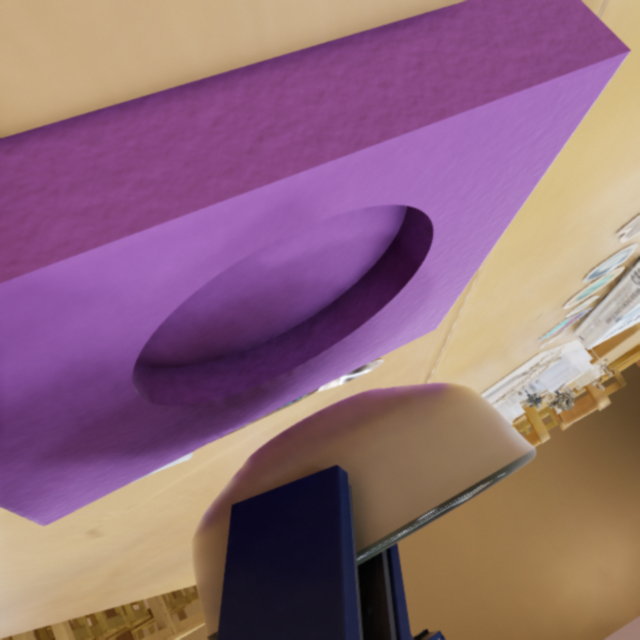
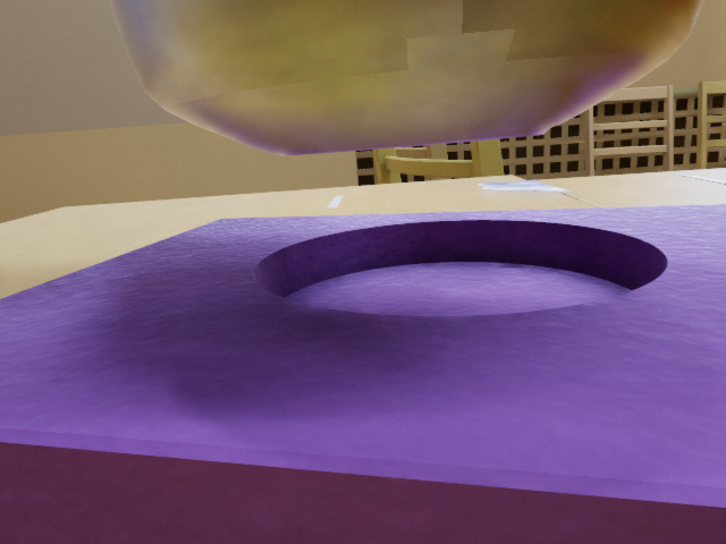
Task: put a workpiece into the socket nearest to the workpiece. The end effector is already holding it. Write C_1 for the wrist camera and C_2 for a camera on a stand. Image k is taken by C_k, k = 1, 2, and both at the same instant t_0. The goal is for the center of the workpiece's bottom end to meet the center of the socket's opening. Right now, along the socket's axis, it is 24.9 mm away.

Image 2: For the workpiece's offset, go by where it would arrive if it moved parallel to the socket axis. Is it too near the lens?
Yes
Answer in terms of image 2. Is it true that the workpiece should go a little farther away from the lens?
Yes
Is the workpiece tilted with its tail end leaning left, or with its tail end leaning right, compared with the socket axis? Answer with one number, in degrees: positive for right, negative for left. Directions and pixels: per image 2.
-1.5
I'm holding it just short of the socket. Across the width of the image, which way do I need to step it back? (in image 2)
To the right.
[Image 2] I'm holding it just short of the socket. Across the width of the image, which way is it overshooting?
To the left.
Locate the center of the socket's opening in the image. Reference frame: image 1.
(292, 317)
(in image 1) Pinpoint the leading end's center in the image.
(316, 430)
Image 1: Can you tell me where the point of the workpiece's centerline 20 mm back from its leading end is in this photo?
(351, 496)
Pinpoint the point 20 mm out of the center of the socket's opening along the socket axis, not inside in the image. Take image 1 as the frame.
(331, 381)
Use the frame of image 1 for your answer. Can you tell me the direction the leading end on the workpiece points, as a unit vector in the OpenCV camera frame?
[-0.47, -0.82, 0.33]
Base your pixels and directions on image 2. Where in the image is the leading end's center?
(409, 145)
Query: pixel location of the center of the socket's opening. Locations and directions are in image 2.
(448, 253)
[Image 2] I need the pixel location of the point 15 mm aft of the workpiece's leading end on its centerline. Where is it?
(402, 54)
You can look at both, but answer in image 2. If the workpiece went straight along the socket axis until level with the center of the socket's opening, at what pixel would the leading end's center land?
(415, 281)
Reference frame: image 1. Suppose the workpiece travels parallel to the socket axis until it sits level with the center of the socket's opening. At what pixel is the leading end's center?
(274, 356)
